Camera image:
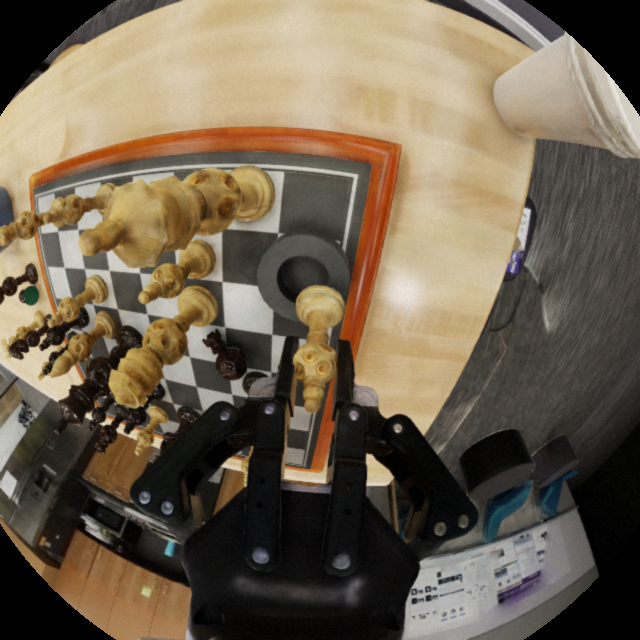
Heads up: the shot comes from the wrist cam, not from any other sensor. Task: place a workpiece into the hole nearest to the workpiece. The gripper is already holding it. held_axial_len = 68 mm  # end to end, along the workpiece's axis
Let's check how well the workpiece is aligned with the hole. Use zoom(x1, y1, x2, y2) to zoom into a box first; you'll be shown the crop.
zoom(160, 170, 430, 440)
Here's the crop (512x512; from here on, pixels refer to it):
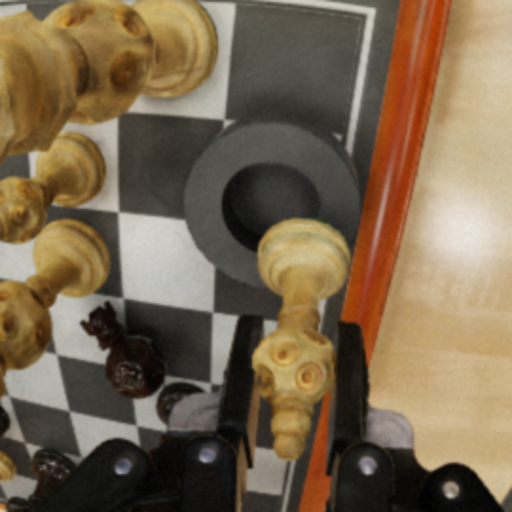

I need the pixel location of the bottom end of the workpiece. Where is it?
(304, 252)

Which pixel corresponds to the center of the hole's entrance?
(270, 211)

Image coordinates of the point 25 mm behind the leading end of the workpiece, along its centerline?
(299, 313)

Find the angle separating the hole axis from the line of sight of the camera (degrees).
22.8

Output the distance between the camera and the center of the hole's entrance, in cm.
16.0 cm

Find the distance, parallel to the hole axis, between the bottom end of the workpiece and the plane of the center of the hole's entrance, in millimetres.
9.7 mm

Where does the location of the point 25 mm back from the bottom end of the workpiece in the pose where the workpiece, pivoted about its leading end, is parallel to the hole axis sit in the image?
(299, 294)

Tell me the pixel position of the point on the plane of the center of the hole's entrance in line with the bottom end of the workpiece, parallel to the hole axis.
(305, 239)

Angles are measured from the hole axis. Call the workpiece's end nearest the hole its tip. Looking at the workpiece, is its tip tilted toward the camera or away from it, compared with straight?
toward

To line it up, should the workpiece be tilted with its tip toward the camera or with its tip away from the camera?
Tilt it 15.3° with its tip away from the camera.

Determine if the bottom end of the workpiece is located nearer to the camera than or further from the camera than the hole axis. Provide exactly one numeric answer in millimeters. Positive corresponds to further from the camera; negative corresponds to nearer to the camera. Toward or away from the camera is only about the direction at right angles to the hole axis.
7.6

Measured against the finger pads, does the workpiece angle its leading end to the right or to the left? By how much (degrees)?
0.1 degrees right

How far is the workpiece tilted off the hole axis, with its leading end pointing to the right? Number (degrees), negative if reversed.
-2.7
